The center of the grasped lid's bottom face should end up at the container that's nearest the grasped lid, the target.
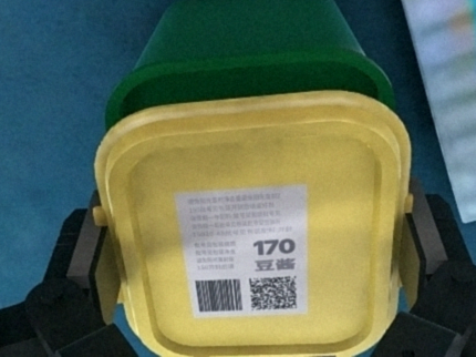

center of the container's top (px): [254, 200]
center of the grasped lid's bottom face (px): [255, 241]
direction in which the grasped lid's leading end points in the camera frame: [-0.03, -0.59, 0.80]
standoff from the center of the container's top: 10.6 mm
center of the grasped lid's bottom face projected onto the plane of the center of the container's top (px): [255, 212]
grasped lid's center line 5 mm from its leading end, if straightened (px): [256, 255]
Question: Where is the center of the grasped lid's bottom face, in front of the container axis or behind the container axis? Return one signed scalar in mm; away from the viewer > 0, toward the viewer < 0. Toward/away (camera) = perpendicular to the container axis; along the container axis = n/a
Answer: 4.5
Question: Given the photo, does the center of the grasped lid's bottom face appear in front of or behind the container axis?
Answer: behind
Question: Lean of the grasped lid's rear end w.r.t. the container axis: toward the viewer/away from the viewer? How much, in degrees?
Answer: away, 1°
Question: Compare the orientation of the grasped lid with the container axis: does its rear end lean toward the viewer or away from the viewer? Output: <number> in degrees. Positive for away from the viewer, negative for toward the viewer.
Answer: 1
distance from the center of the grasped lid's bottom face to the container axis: 4.5 mm
